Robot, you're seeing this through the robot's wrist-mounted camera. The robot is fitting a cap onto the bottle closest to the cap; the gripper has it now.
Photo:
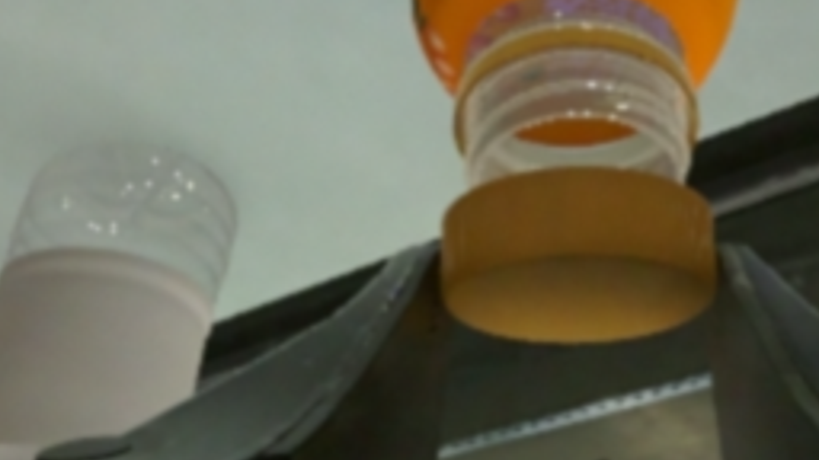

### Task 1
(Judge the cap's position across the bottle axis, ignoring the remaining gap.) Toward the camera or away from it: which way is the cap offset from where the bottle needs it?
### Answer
Toward
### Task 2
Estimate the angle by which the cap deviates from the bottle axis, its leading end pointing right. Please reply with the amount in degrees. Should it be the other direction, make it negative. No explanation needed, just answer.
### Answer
0
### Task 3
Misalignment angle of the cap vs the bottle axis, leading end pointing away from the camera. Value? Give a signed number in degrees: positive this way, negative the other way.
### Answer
-12
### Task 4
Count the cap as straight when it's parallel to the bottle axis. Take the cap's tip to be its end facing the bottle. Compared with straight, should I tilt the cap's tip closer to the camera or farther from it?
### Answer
Farther from the camera.
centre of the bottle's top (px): (577, 185)
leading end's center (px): (576, 227)
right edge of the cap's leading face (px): (711, 223)
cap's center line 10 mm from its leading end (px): (578, 291)
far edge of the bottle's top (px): (579, 247)
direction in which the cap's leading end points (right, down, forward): [-0.02, -0.90, 0.43]
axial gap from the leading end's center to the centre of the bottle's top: 9.6 mm
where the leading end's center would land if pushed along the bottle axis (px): (575, 177)
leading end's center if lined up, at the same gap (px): (578, 236)
